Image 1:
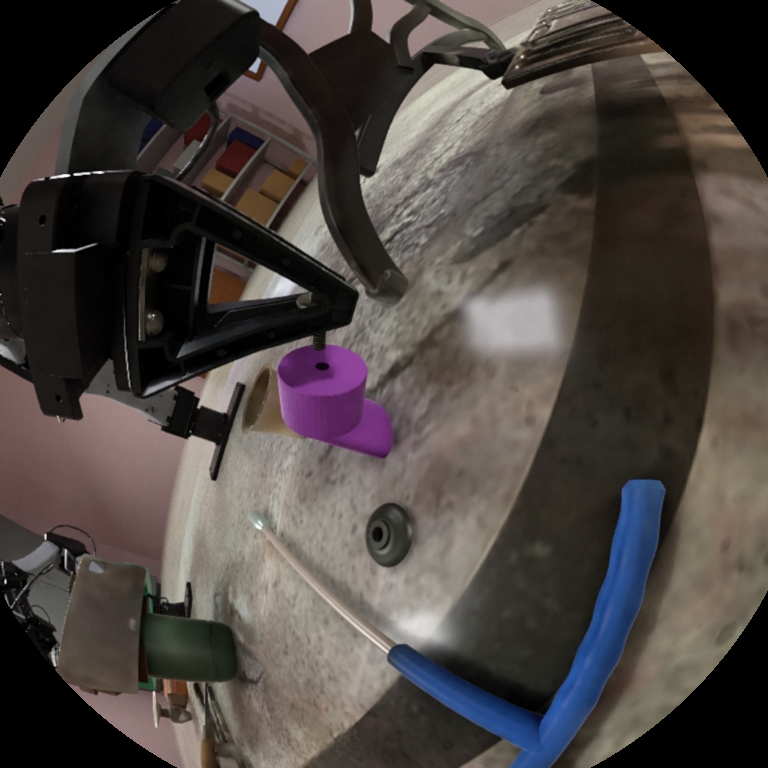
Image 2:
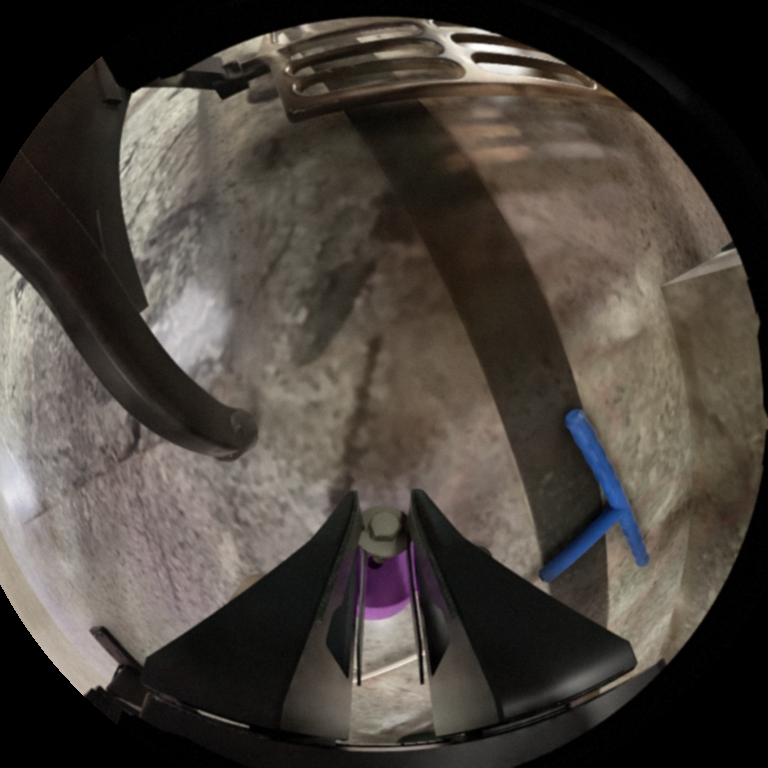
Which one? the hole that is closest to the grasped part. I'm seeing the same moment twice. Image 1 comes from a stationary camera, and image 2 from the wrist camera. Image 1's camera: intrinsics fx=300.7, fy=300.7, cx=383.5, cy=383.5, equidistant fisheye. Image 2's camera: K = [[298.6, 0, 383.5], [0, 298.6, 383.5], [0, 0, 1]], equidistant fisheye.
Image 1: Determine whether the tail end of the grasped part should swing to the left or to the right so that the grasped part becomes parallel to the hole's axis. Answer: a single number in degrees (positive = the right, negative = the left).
-1

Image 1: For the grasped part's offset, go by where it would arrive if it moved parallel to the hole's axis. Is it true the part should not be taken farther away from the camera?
No

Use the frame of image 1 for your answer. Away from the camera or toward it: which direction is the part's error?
Toward the camera.

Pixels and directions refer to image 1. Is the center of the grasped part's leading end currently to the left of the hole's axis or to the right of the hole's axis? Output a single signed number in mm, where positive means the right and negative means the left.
-2

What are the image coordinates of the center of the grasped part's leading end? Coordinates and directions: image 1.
(318, 348)

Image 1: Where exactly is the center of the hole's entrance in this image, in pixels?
(322, 366)

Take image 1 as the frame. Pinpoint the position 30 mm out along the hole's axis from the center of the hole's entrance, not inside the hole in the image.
(324, 305)

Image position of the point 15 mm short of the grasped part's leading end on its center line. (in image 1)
(320, 317)

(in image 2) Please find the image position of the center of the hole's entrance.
(374, 562)

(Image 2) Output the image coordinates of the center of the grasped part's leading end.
(379, 557)

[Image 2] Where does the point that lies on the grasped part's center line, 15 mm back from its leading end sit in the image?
(382, 540)

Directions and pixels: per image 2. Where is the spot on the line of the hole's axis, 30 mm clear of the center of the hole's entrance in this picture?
(378, 529)

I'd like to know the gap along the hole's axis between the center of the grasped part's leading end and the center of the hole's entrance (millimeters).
10 mm

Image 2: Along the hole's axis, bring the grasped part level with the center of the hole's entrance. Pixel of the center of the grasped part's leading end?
(378, 566)

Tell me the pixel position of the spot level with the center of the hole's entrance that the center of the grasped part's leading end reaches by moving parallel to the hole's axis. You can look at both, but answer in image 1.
(318, 368)

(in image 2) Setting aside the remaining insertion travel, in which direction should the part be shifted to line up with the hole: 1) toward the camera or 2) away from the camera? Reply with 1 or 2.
2

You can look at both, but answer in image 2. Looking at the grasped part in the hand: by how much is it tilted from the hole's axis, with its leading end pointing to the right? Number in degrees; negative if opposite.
0
